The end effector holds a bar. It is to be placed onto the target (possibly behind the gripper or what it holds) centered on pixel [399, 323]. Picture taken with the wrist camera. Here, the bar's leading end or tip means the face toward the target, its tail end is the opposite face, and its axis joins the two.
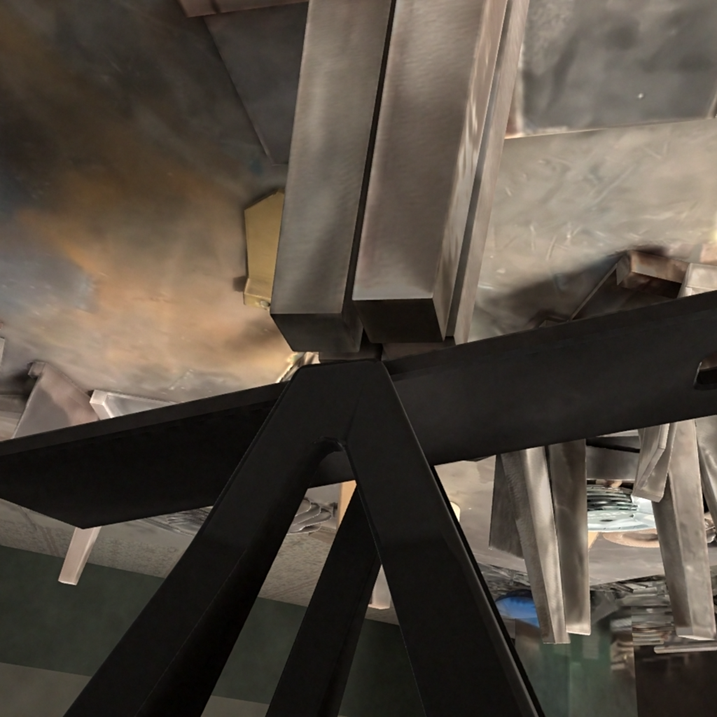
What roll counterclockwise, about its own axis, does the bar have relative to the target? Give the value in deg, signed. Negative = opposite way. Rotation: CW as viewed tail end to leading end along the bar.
+1
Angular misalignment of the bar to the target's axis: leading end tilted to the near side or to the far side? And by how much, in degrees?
3° to the far side
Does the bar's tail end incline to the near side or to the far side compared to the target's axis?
near side
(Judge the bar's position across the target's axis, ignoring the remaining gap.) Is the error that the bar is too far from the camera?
Yes
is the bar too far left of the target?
yes
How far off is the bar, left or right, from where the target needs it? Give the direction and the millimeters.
4.4 mm left
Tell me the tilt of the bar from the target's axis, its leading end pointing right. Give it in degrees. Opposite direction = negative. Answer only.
-13
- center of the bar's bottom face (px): (363,418)
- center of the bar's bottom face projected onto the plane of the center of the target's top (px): (376,330)
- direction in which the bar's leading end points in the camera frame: [-0.09, -0.85, 0.51]
